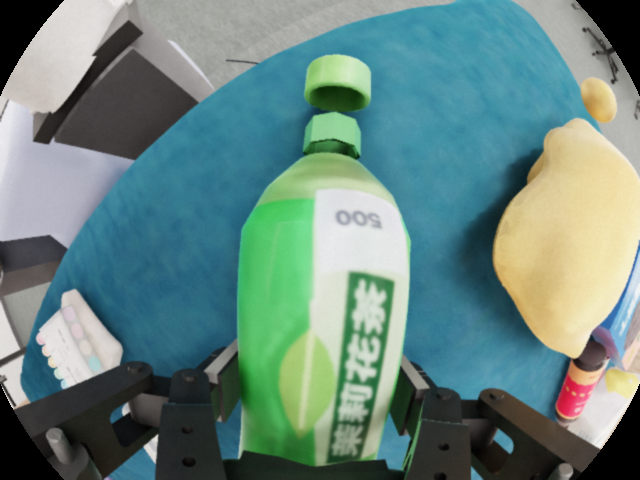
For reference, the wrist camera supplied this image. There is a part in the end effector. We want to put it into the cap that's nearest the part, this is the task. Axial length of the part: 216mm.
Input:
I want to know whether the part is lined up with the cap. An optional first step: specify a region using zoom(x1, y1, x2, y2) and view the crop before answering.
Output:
zoom(210, 0, 470, 260)
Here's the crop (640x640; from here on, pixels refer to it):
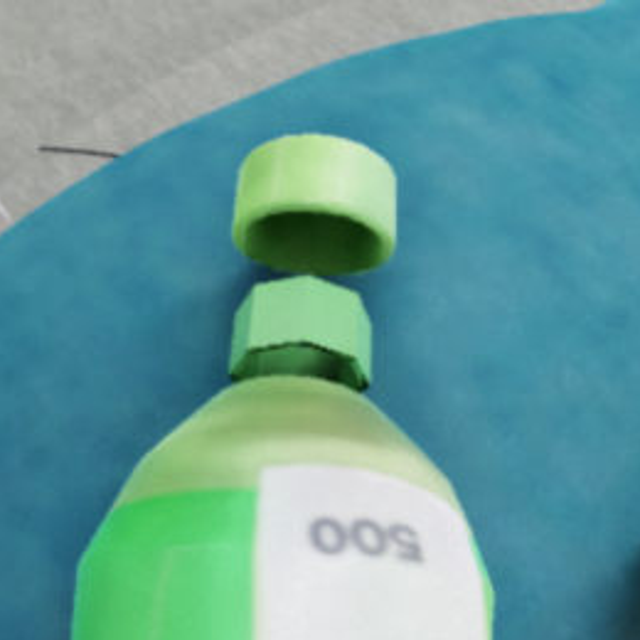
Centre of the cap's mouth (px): (313, 245)
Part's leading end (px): (303, 316)
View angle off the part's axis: 54 degrees
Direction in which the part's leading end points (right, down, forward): [0.08, -0.98, 0.16]
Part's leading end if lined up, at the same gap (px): (307, 306)
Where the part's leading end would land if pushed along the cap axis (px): (308, 257)
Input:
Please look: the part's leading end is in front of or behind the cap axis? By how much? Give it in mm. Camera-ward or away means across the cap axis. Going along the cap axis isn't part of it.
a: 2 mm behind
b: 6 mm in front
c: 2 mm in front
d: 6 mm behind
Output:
d
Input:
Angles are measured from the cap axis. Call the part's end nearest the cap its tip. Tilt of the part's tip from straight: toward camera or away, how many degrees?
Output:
Away, 15°
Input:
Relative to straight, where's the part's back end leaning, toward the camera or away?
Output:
It's leaning toward the camera.
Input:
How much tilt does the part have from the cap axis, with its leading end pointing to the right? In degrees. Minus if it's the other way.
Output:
-1
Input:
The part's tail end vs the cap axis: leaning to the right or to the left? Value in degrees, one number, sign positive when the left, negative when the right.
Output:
-1
